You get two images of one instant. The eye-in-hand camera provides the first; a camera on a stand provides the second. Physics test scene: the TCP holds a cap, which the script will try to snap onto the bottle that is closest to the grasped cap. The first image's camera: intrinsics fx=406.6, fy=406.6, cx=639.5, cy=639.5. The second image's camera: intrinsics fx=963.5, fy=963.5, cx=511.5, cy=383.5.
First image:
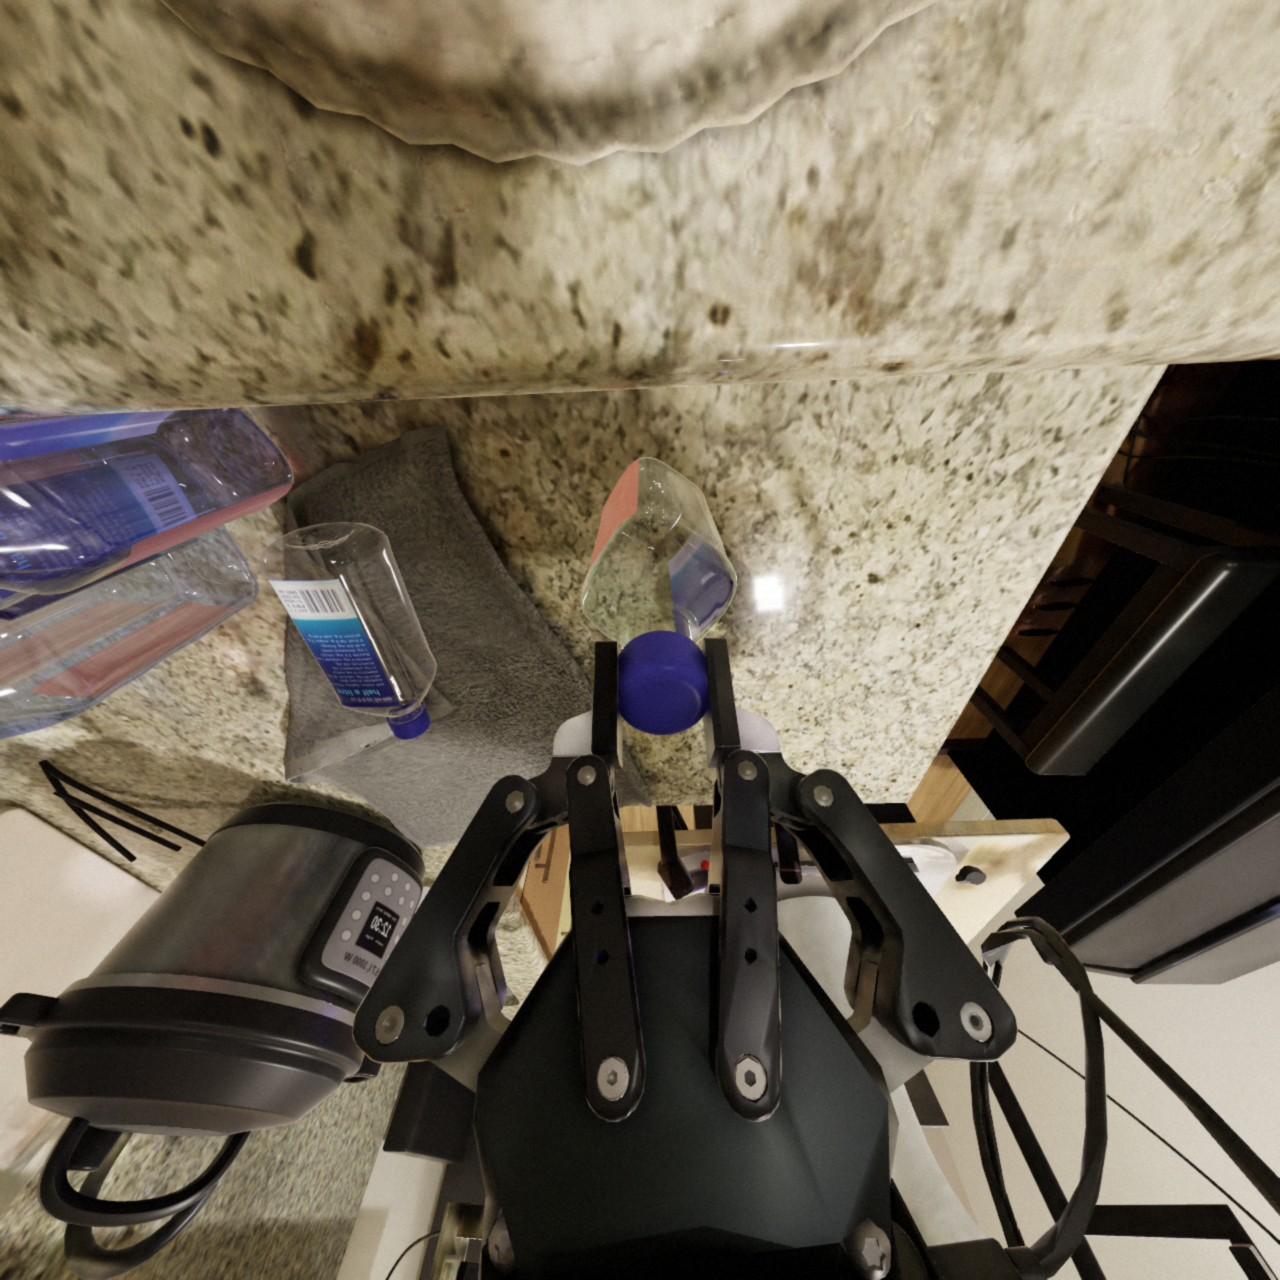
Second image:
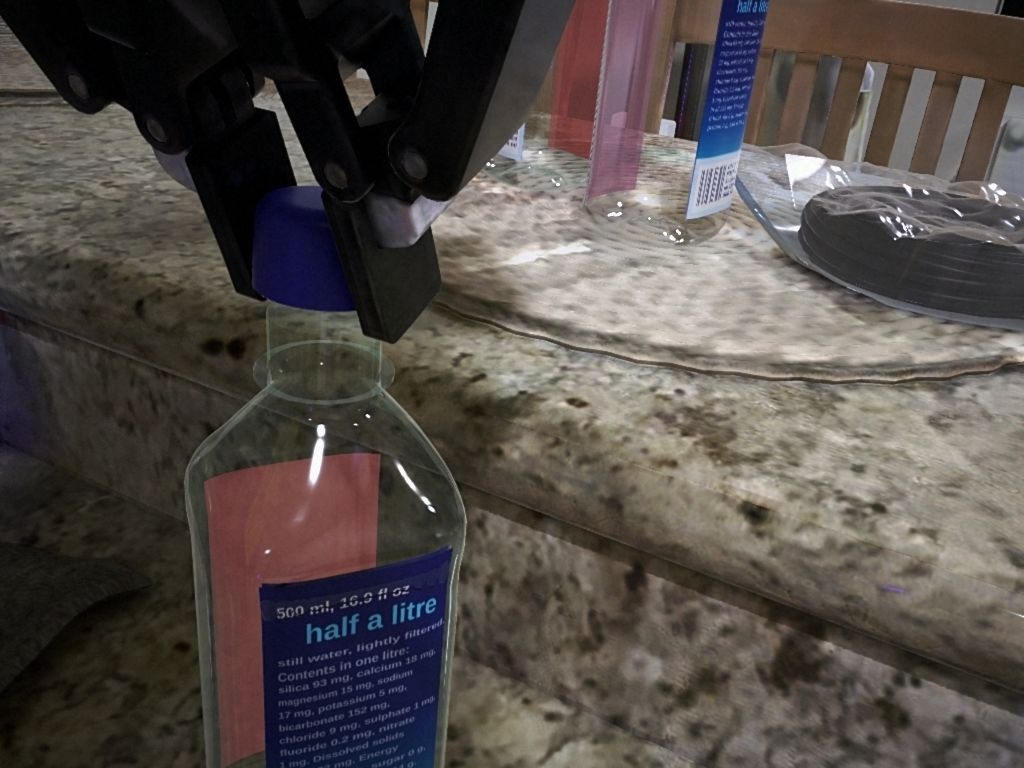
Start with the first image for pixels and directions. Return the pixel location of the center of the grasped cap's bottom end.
[660, 667]

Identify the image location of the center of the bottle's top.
[660, 658]

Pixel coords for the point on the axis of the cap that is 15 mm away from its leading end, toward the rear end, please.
[662, 695]

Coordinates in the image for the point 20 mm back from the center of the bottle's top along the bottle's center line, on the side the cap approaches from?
[662, 697]

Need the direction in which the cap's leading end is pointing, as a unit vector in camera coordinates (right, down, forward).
[0.01, -0.53, 0.85]

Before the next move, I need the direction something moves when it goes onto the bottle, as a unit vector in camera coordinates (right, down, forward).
[0.01, -0.58, 0.81]

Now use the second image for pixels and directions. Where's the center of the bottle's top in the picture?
[325, 311]

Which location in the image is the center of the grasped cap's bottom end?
[325, 288]

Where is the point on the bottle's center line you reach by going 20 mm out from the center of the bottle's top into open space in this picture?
[325, 224]

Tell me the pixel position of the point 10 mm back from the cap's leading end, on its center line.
[327, 244]

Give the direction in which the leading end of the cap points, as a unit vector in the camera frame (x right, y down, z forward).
[-0.12, 0.91, 0.39]

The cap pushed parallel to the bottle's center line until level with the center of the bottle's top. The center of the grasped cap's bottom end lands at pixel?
[325, 311]

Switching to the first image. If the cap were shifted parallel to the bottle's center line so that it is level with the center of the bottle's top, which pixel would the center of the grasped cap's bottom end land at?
[660, 658]

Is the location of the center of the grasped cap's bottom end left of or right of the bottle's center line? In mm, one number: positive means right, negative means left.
0

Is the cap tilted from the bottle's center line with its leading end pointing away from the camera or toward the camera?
Away

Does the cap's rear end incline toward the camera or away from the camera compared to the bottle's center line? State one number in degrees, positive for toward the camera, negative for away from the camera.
3

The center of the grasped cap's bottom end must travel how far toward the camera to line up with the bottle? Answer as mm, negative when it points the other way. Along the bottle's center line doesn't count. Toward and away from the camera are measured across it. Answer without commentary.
0

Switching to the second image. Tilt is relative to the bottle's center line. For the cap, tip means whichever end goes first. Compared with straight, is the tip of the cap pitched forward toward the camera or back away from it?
The tip is pitched forward toward the camera.

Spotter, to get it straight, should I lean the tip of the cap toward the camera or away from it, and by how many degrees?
Away from the camera, 3°
